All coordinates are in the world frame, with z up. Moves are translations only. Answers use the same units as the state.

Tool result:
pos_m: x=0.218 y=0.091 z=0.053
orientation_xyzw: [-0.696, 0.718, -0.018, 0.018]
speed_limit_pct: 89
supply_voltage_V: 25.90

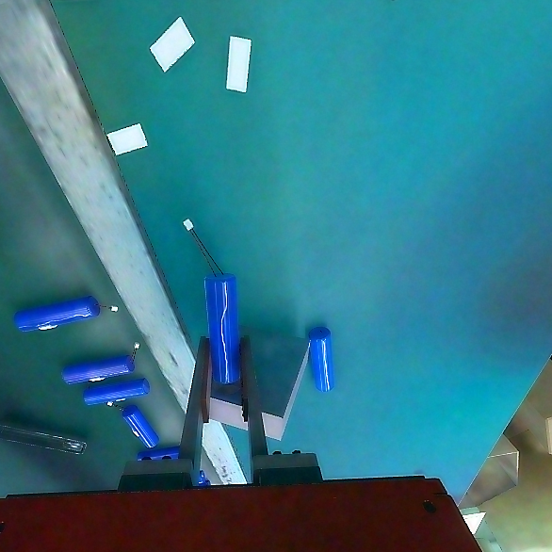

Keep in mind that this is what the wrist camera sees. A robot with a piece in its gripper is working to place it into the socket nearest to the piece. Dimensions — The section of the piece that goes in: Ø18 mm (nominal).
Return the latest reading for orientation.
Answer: [-0.696, 0.718, -0.018, 0.018]
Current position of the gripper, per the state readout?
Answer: x=0.218 y=0.091 z=0.053
